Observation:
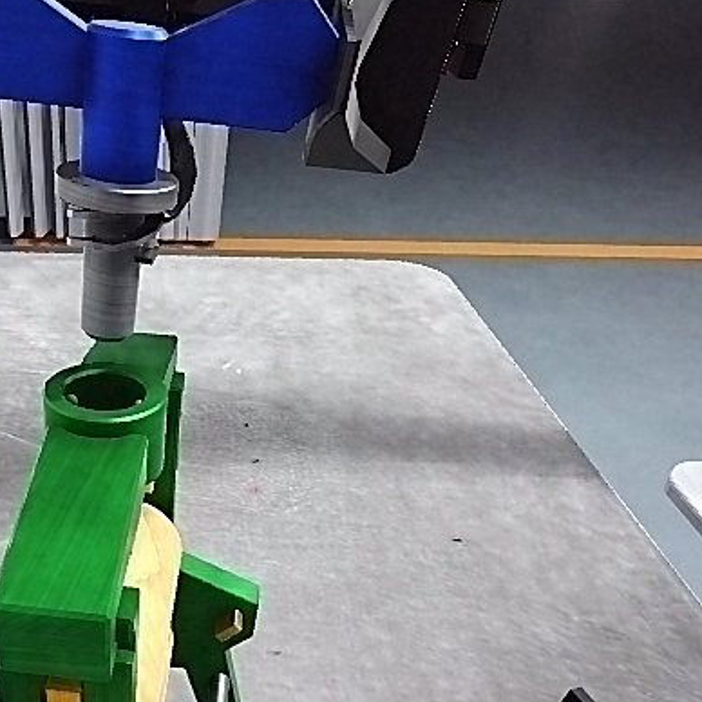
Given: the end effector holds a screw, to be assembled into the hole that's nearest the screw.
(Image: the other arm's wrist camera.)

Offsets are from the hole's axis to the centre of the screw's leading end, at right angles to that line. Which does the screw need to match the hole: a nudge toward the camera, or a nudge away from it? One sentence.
It needs a nudge away from the camera.

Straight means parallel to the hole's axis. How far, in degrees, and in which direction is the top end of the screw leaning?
4° to the right

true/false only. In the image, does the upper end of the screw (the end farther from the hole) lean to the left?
false
